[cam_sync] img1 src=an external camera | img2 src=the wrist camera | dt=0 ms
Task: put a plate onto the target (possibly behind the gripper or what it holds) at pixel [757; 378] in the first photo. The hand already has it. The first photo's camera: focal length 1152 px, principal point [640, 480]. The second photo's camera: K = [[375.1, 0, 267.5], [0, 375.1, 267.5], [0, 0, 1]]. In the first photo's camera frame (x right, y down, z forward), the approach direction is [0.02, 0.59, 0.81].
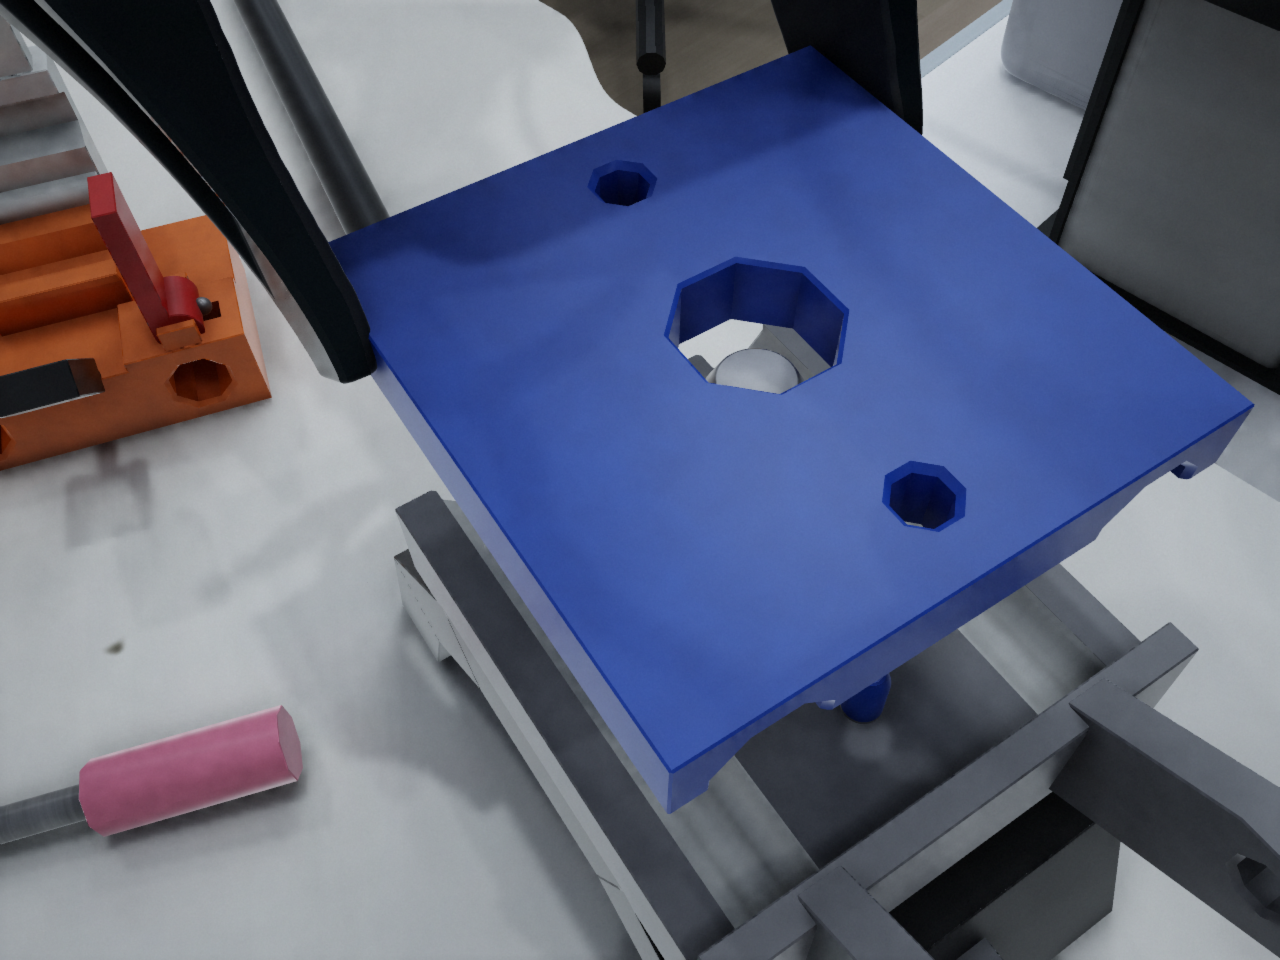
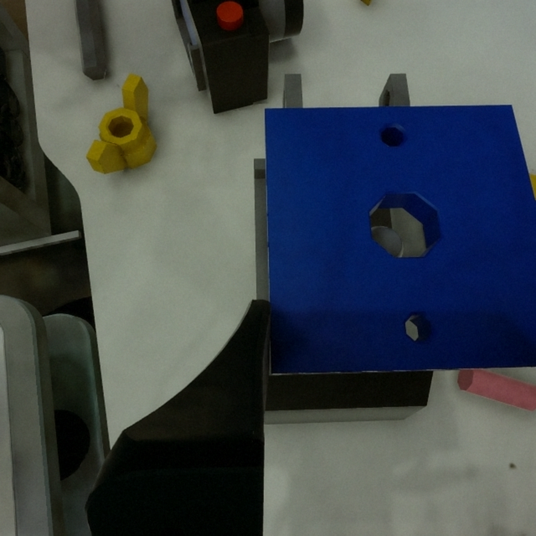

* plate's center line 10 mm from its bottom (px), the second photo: [403, 226]
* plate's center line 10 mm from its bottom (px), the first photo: [755, 334]
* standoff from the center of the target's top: 2 mm

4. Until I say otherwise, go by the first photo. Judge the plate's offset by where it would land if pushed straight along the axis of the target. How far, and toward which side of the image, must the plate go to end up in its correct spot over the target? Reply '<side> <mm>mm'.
right 1mm

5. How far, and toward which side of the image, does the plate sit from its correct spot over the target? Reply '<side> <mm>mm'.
left 1mm
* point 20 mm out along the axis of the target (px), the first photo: [766, 275]

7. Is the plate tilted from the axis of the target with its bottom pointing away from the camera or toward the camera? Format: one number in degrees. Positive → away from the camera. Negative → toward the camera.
1
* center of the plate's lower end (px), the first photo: [749, 383]
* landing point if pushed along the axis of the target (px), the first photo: [749, 391]
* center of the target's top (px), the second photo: [385, 242]

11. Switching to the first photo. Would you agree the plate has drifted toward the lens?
Yes
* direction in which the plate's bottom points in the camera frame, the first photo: [0.00, 0.58, 0.81]

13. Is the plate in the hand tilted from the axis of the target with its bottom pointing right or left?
left
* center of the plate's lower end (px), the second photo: [392, 237]
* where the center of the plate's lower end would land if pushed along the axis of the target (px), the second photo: [391, 239]
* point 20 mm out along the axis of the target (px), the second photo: [406, 221]

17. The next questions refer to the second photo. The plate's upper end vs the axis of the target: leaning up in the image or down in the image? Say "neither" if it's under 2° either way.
neither

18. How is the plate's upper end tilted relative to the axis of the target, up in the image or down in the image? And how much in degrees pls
1° up
